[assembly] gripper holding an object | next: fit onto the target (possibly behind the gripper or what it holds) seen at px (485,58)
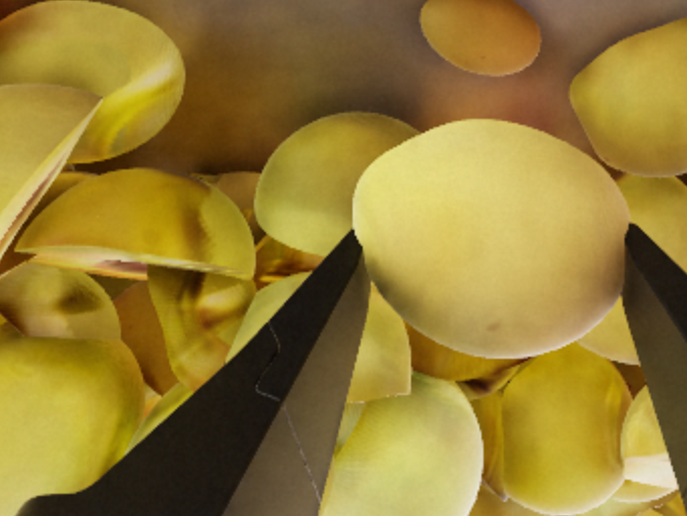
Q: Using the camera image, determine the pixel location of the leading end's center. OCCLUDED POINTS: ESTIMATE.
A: [494, 226]
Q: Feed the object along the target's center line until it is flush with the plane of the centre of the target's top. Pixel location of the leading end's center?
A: [471, 70]
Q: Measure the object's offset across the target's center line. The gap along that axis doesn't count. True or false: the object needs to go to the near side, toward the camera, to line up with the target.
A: True
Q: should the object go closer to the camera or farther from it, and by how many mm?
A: closer to the camera, 4.0 mm
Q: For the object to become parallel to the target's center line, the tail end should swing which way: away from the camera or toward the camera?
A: away
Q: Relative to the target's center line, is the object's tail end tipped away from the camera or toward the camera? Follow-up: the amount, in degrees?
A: toward, 14.7°
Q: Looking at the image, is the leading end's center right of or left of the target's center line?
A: left
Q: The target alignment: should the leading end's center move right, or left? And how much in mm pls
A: right, 4.7 mm
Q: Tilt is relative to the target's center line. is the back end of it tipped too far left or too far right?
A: left
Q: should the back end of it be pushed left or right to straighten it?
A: right
